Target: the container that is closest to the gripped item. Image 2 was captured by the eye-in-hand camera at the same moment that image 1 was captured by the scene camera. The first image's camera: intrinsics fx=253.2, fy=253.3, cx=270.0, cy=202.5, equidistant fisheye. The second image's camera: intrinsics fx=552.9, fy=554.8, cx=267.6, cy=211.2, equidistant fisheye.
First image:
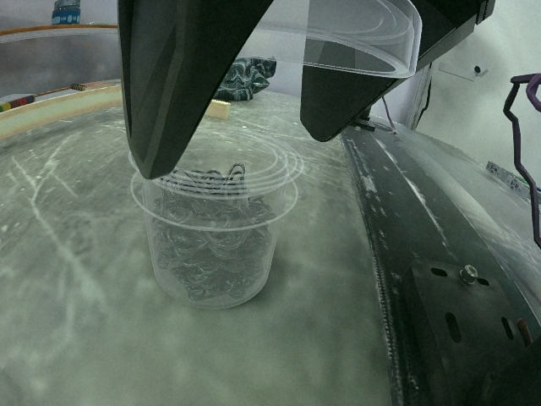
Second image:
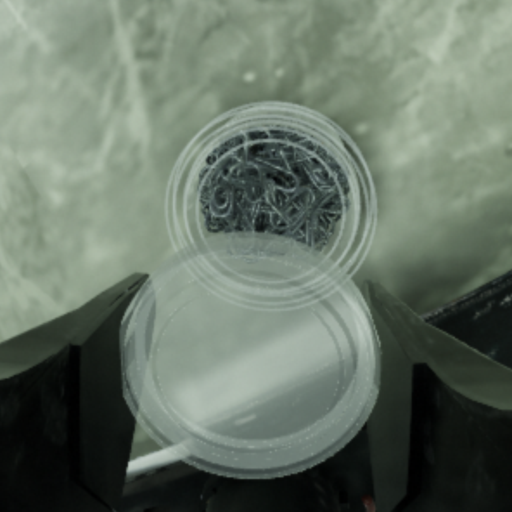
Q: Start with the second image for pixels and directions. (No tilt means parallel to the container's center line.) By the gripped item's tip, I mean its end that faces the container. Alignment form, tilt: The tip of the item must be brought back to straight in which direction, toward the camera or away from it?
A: The tip must be brought back 4° toward the camera.

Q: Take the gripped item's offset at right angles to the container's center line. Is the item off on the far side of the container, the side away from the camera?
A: Yes

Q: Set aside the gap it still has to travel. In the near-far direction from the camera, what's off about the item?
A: It's too far from the camera.
